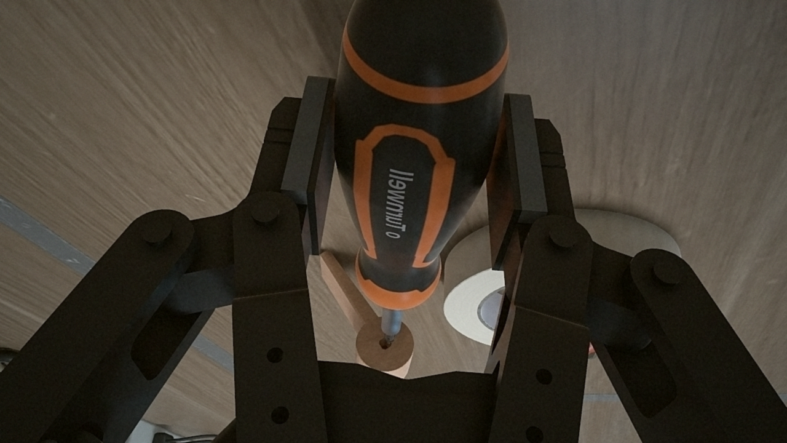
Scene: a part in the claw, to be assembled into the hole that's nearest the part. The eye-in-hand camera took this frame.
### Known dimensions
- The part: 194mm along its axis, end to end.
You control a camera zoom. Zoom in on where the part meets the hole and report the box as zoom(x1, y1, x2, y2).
zoom(340, 290, 440, 390)
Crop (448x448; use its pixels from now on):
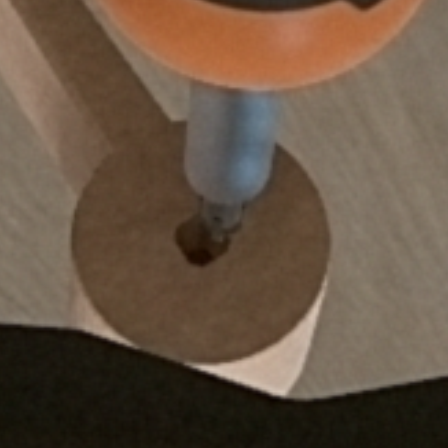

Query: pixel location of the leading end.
(219, 232)

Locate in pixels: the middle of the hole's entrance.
(202, 238)

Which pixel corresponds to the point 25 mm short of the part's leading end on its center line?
(230, 143)

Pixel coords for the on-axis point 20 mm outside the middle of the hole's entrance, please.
(212, 167)

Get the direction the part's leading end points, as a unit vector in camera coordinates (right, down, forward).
[-0.05, 0.52, 0.86]

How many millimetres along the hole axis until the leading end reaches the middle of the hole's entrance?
6.8 mm

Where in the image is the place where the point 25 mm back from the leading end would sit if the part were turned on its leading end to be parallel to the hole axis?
(234, 138)

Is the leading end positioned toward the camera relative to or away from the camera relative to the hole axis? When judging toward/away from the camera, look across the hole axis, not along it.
toward

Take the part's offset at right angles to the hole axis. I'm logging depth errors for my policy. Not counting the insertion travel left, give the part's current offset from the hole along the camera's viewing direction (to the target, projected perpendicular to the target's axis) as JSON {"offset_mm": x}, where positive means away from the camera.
{"offset_mm": -1.6}

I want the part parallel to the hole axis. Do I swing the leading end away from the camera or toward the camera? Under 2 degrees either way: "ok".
ok

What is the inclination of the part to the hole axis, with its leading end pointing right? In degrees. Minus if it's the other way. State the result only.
1

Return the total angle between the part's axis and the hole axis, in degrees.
1 degree
